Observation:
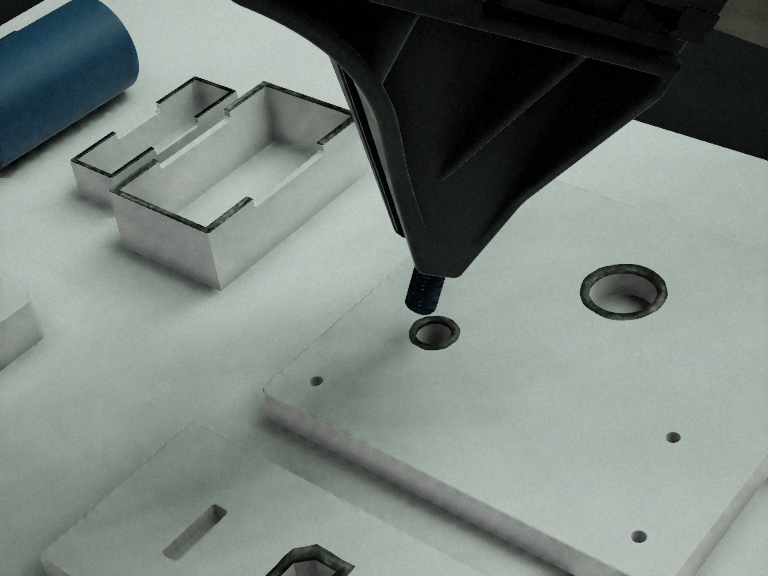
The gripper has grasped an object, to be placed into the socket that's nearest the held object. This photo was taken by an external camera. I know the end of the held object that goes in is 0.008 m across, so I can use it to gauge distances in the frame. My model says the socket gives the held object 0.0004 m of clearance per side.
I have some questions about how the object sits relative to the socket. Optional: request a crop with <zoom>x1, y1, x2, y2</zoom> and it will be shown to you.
<zoom>370, 260, 470, 360</zoom>
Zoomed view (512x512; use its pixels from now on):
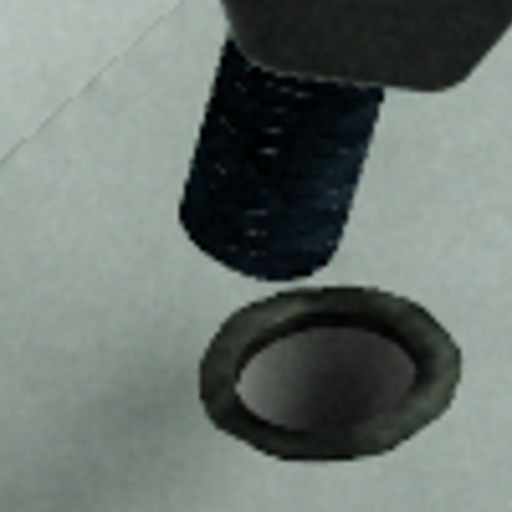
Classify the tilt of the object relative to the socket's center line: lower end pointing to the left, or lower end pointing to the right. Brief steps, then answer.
Lower end at (258, 230)
10 mm back along its center line: (302, 77)
If it were straight, that would be at (238, 70)
The difference has a component of 61.9 px to the right
At about 20.98 px/mm, that's 61.9 / 20.98 = 3.0 mm
Its back end leans asin(3.0 / 10) = 17° that way, so its lower end points to the left
=> left
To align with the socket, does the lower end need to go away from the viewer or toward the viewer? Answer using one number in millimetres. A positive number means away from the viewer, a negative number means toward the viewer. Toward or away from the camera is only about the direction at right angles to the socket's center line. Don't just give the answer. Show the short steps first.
Lower end at (258, 230), socket at (325, 370)
Gap along the axis ≈ 7.6 mm
Pushed straight in, it lands at (272, 347)
Its miss has a component of 28.8 px away from the viewer
Scale that way ≈ 13.38 px/mm
Offset = 28.8 / 13.38 = 2.2 mm
=> -2.2
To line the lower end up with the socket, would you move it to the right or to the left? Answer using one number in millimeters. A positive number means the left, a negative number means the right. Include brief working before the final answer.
Lower end at (258, 230), socket at (325, 370)
Gap along the axis ≈ 7.6 mm
Pushed straight in, it lands at (272, 347)
Its miss has a component of 49.4 px to the left
Scale that way ≈ 20.38 px/mm
Offset = 49.4 / 20.38 = 2.4 mm
=> -2.4
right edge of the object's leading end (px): (340, 238)
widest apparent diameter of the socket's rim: 182 px
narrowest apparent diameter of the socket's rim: 119 px
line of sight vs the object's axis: 49°
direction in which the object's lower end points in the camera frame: [-0.19, 0.74, 0.65]
